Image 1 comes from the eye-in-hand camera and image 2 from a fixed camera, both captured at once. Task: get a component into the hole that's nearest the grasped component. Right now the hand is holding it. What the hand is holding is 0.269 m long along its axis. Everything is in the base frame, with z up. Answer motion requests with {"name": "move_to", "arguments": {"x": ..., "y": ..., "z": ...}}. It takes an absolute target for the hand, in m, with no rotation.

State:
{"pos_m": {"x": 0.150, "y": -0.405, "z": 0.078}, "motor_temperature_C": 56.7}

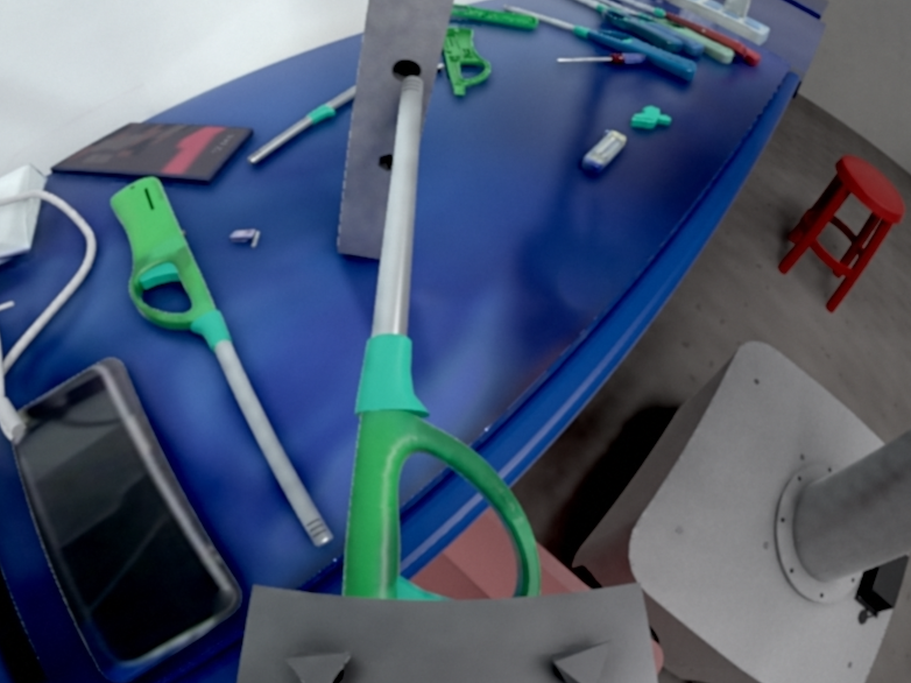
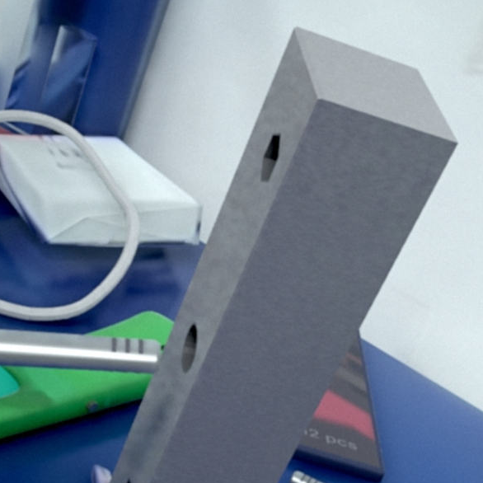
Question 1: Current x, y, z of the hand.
{"x": 0.150, "y": -0.405, "z": 0.078}
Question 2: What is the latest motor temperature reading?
56.7 C
